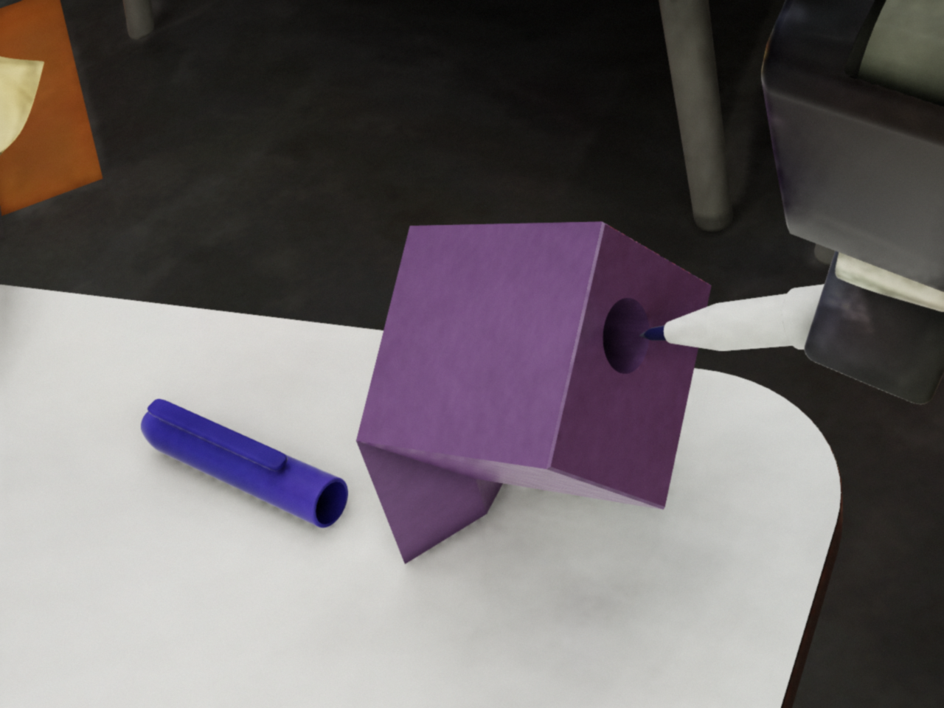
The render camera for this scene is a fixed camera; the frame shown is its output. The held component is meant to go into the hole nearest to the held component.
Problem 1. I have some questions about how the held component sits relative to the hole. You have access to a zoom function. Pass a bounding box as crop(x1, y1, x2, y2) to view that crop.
crop(550, 160, 850, 460)
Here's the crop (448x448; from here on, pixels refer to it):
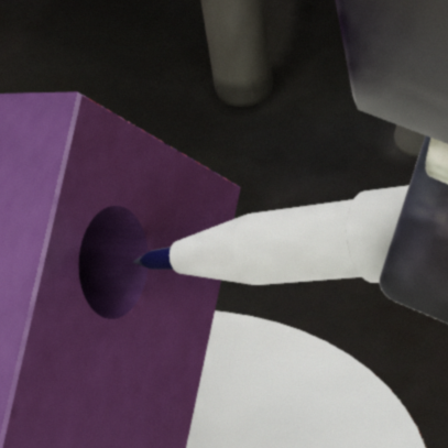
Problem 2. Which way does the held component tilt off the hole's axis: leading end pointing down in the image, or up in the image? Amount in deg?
down, 8°
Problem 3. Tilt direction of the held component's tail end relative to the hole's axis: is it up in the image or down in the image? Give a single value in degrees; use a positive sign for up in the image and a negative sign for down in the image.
8
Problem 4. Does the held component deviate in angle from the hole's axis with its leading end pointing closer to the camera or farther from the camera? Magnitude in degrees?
closer, 1°
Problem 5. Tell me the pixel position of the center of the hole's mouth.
(114, 262)
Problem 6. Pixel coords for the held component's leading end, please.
(132, 262)
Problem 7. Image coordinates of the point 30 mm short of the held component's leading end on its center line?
(341, 239)
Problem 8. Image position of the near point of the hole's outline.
(78, 260)
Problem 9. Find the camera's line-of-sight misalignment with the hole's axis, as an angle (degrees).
52°
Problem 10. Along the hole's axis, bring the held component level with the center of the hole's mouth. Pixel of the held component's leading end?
(113, 261)
